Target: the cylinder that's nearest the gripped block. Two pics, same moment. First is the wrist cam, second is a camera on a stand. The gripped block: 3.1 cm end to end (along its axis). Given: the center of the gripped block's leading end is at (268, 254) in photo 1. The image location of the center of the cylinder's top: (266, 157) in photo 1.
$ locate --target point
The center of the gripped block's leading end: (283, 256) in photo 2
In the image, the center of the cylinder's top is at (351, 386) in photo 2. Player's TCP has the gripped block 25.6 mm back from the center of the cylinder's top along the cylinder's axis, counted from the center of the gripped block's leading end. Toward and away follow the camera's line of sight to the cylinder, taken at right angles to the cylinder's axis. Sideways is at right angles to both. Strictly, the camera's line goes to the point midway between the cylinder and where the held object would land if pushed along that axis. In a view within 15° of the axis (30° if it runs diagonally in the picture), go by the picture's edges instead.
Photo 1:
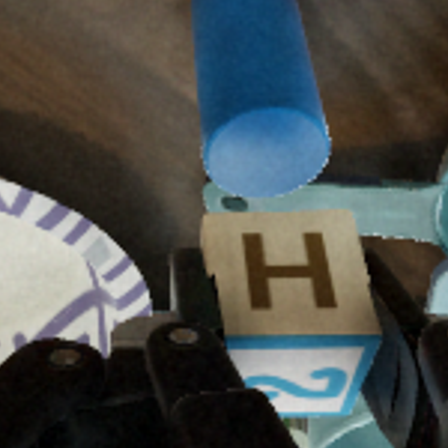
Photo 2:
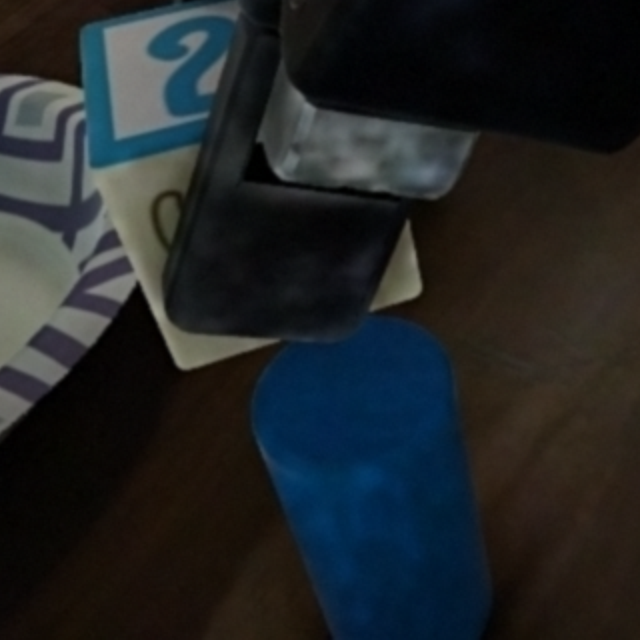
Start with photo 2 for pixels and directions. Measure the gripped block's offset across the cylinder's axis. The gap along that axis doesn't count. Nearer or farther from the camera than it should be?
farther
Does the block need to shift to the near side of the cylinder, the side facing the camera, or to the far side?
near
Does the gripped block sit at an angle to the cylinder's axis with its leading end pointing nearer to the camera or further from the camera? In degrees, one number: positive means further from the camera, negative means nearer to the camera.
0
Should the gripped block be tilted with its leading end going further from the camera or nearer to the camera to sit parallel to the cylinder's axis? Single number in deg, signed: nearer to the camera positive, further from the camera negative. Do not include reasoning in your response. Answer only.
0
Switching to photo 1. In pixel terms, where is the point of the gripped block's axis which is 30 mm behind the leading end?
(287, 377)
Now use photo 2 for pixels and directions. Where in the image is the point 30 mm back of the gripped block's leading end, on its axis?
(220, 62)
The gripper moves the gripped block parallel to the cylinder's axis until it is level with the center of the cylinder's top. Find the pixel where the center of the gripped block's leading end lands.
(323, 385)
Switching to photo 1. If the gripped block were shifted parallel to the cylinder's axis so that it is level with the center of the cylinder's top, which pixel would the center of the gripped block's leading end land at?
(256, 169)
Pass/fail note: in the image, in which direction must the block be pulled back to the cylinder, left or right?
Right
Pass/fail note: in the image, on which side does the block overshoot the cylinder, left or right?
Left
